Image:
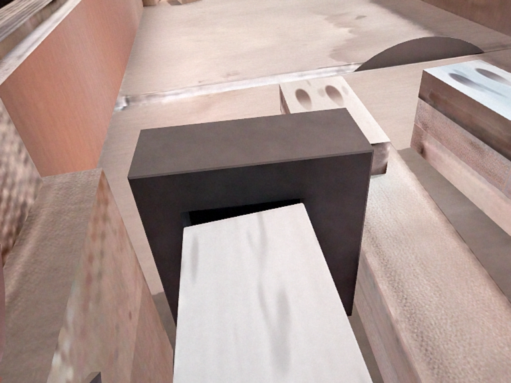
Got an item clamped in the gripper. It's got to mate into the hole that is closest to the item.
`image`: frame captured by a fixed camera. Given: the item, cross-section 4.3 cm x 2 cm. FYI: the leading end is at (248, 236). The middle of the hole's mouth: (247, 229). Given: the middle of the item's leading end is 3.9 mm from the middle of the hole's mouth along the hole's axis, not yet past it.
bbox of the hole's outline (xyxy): [179, 197, 309, 258]
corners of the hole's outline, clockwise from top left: (179, 212), (309, 197), (308, 244), (190, 258)
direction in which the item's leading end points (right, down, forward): [-0.11, -0.53, 0.84]
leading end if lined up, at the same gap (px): (248, 236)
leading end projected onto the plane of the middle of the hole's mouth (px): (247, 229)
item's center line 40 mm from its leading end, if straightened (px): (260, 333)

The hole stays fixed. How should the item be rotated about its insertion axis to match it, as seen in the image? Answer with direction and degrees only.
clockwise 6 degrees

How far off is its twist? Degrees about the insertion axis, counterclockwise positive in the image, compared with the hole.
+6

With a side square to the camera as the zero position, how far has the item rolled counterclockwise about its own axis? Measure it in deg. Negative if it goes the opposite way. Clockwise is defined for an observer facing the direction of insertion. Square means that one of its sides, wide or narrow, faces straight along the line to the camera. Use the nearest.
4

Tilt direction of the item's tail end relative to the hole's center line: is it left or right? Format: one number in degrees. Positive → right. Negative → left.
1

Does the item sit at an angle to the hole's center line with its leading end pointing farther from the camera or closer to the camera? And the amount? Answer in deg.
farther, 4 degrees
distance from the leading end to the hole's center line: 0 mm
